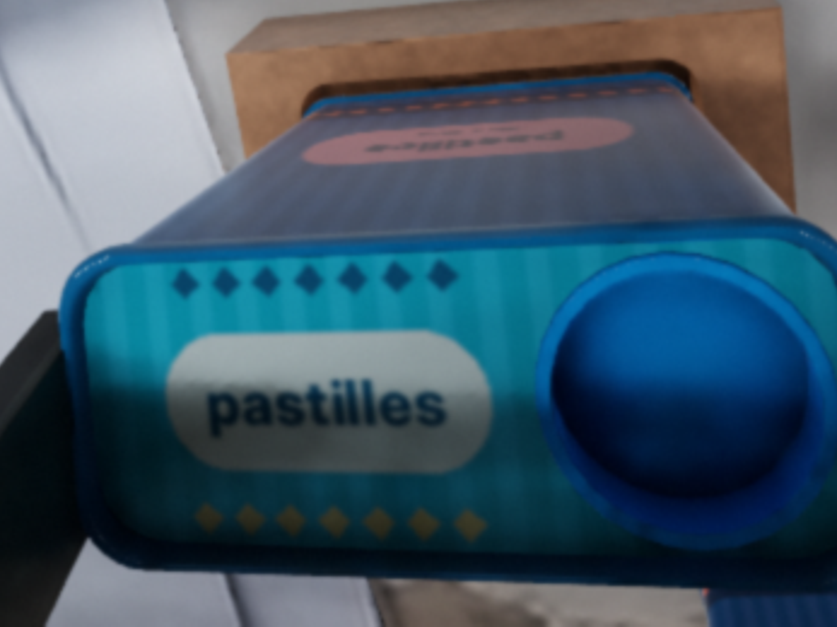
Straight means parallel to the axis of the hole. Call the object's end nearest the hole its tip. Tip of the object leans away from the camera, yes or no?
Yes
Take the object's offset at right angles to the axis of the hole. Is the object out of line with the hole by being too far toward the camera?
Yes
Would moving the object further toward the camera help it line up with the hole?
No
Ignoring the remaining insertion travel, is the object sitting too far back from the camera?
No.
